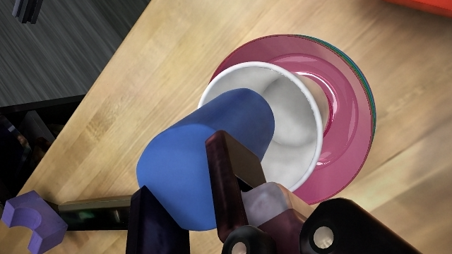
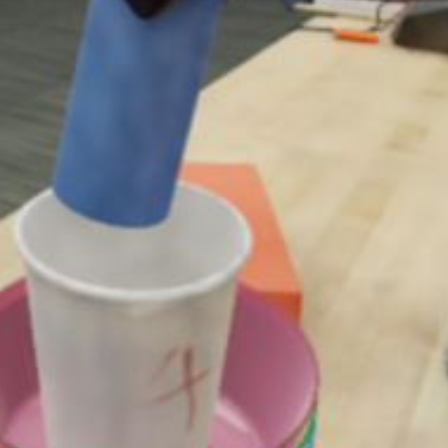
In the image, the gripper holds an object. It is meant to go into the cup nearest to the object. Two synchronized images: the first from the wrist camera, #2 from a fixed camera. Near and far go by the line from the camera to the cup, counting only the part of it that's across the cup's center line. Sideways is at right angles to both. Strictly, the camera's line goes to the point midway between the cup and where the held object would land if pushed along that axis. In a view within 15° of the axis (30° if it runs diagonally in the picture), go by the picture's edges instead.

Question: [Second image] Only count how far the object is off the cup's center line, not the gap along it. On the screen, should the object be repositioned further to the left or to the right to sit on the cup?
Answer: It should be repositioned further to the right.
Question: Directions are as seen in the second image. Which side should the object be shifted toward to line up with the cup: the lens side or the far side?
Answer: the lens side
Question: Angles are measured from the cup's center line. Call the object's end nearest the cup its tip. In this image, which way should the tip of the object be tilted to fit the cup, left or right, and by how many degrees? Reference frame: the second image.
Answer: Right, 12 degrees
